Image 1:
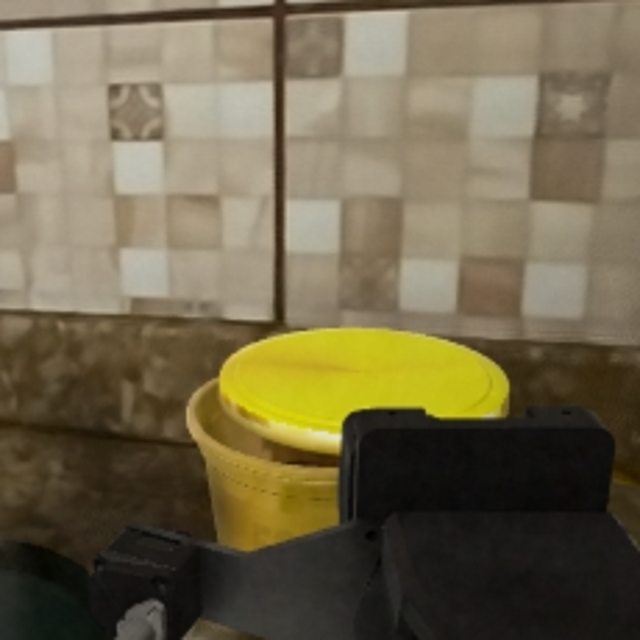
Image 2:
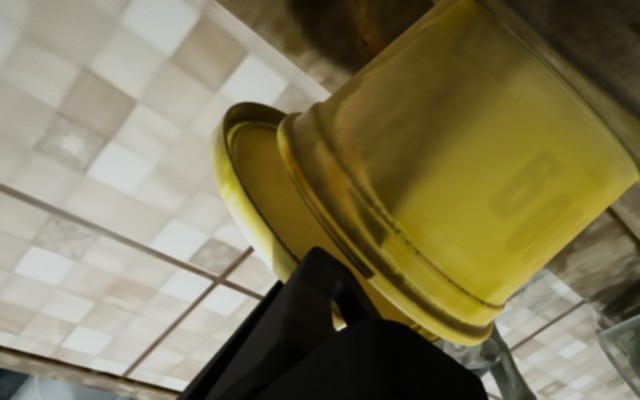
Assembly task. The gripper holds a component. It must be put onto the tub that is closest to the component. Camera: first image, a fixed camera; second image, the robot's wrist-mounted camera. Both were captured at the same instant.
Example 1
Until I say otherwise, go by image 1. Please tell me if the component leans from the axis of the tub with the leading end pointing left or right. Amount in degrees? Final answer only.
left, 0.4 degrees

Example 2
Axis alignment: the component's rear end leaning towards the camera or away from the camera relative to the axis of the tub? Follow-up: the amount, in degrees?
away, 0.7 degrees

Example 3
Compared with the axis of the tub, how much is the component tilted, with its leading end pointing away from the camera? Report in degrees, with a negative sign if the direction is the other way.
-0.7

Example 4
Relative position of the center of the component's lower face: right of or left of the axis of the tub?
right
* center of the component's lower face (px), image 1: [359, 394]
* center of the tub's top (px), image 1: [320, 407]
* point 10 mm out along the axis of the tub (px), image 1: [320, 385]
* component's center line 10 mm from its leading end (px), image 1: [359, 372]
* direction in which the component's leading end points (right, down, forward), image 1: [0.06, 0.94, 0.35]
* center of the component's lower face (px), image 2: [346, 209]
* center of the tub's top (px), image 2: [385, 220]
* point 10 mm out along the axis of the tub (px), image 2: [367, 236]
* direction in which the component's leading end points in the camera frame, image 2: [0.68, -0.64, -0.35]
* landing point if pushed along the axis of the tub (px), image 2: [357, 199]
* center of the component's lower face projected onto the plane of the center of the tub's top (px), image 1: [358, 407]

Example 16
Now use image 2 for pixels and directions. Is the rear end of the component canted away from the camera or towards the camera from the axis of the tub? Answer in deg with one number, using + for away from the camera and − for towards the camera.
0.4
